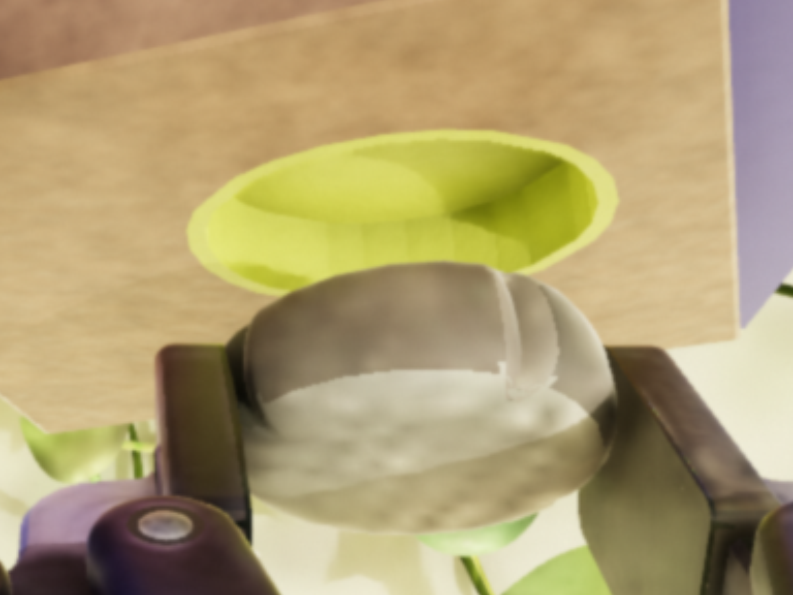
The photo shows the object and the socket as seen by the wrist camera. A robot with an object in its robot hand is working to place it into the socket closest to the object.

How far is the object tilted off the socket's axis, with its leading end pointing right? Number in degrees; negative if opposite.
-1
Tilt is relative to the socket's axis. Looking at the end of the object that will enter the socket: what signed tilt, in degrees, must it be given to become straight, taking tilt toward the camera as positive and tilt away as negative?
12°
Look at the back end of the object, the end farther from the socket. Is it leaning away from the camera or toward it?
Toward it
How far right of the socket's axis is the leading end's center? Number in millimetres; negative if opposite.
-1.0
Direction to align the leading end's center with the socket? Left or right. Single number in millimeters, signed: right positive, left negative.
1.0
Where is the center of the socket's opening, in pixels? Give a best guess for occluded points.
(399, 225)
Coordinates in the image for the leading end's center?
(400, 343)
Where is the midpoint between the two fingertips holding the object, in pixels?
(399, 421)
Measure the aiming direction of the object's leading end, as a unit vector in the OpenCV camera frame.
[0.00, -0.82, 0.58]
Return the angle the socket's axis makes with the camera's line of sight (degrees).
64 deg
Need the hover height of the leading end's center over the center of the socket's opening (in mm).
13.7 mm
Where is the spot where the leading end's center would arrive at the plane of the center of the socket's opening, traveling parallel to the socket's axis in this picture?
(390, 227)
